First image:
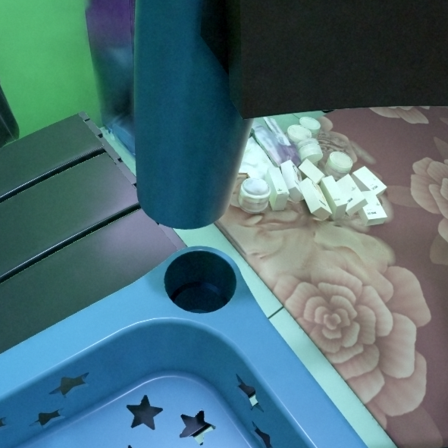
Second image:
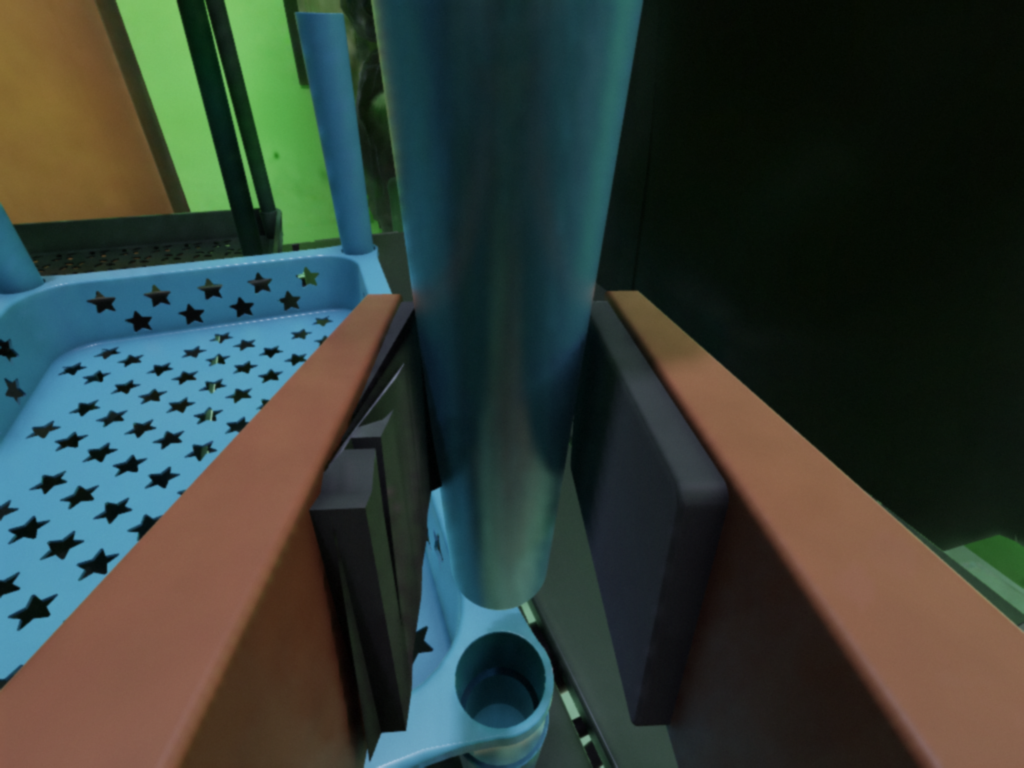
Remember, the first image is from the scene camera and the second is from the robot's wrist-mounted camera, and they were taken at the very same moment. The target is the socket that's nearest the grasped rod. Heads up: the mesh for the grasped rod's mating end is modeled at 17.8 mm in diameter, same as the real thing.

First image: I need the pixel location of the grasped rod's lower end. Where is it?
x=183, y=197
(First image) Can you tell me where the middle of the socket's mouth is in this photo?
x=200, y=280
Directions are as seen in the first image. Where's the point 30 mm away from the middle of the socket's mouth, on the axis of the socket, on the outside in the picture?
x=205, y=204
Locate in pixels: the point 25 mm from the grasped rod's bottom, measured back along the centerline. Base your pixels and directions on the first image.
x=198, y=78
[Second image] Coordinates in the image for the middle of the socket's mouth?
x=500, y=676
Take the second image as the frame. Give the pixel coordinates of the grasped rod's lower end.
x=499, y=565
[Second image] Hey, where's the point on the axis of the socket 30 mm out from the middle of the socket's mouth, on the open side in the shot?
x=501, y=599
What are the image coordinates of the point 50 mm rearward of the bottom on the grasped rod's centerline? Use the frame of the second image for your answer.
x=502, y=347
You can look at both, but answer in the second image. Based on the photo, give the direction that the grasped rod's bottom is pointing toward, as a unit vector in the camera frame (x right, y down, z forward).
[-0.02, 0.76, 0.65]
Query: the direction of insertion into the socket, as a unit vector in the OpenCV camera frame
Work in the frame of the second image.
[-0.02, 0.81, 0.59]
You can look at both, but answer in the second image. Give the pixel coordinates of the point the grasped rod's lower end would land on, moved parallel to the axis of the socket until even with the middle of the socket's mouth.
x=498, y=653
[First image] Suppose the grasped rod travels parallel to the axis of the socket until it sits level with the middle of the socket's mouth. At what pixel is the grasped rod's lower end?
x=183, y=284
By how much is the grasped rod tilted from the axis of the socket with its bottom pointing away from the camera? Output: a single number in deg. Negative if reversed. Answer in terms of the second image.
4
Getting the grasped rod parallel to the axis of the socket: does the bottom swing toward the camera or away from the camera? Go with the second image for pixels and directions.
toward
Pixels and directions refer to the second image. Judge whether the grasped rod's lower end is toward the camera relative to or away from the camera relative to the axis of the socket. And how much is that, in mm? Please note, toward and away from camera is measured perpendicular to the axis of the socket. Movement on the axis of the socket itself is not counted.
away, 5 mm
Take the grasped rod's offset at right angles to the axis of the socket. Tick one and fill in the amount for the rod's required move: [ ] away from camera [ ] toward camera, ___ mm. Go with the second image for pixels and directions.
Toward camera, 5 mm
